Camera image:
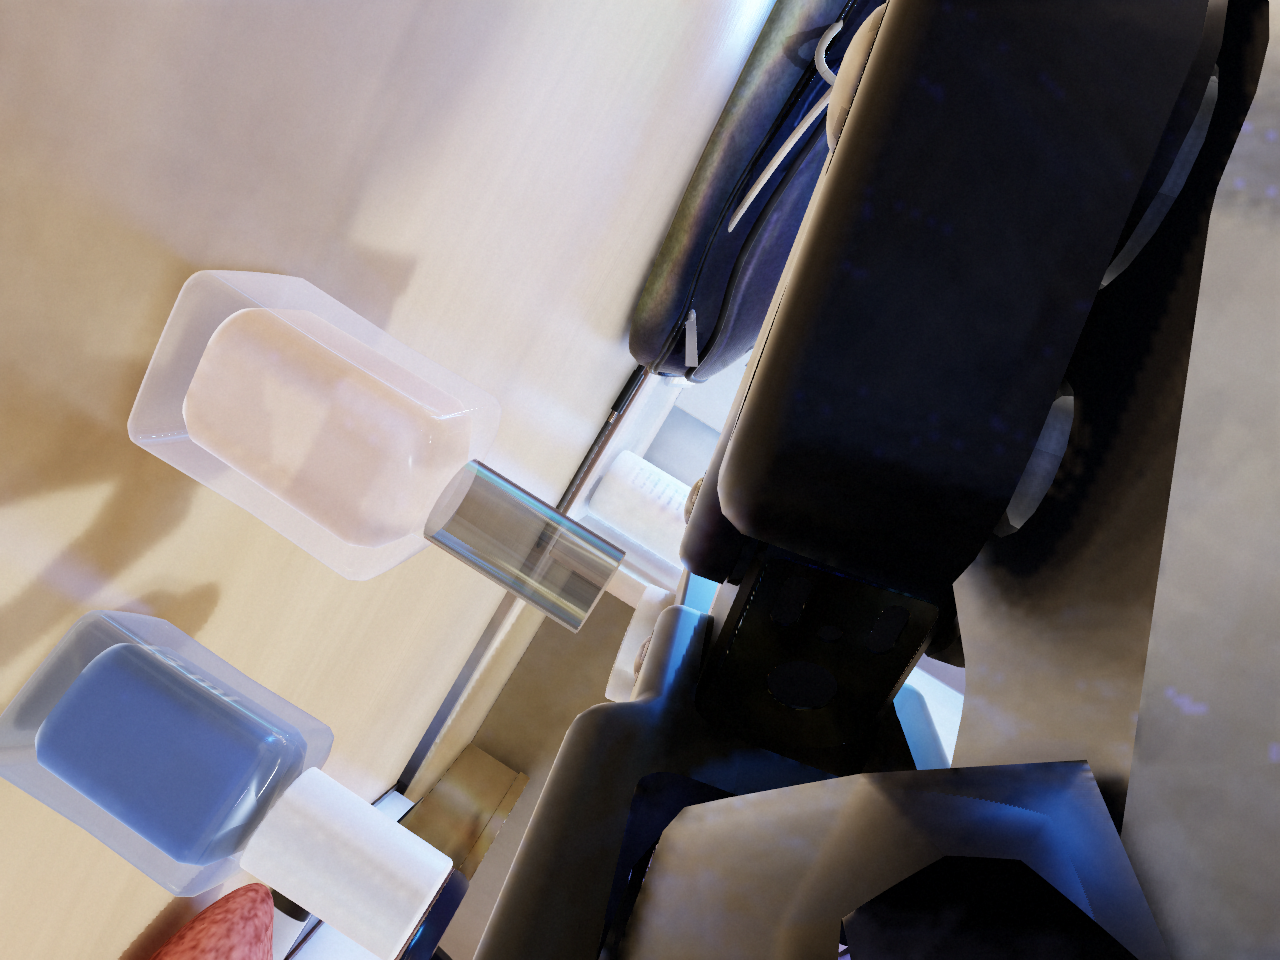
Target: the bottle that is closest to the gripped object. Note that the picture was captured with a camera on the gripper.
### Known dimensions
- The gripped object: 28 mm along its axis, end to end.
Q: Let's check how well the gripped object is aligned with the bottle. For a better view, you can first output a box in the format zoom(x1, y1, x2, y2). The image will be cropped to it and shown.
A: zoom(500, 510, 750, 760)
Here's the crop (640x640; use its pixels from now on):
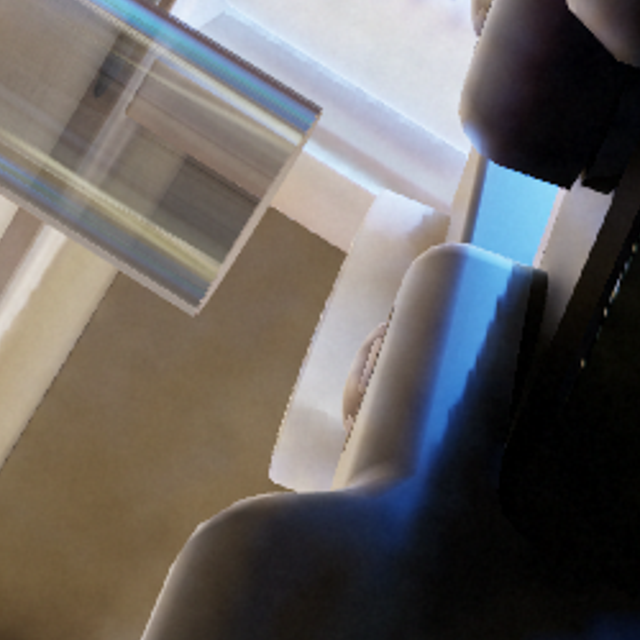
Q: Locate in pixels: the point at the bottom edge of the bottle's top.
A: [194, 318]
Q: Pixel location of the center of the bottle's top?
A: [260, 212]
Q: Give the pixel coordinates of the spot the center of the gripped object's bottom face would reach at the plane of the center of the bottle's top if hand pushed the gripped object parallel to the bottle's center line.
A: [227, 270]
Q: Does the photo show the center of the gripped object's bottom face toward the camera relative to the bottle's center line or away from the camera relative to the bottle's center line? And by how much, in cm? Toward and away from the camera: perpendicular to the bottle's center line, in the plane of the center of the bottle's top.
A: Can't tell exactly from this view: probably between 0.70 cm toward and 1.00 cm away. A closer look or another angle would help.
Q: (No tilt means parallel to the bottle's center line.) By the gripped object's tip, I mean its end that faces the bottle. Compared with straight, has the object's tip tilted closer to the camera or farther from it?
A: Farther from the camera.
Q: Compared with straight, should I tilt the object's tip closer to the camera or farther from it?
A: Closer to the camera.
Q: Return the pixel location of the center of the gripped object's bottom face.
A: [327, 332]
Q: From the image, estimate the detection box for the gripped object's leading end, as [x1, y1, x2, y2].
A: [267, 188, 384, 479]
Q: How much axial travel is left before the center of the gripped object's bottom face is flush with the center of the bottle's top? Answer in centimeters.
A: 0.66 cm
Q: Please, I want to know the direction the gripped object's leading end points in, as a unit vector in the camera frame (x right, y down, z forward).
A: [-0.93, -0.35, 0.13]
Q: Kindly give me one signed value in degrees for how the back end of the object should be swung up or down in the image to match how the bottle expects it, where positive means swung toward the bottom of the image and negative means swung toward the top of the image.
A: +10°
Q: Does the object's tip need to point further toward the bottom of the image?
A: No
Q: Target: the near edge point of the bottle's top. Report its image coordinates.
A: [258, 208]
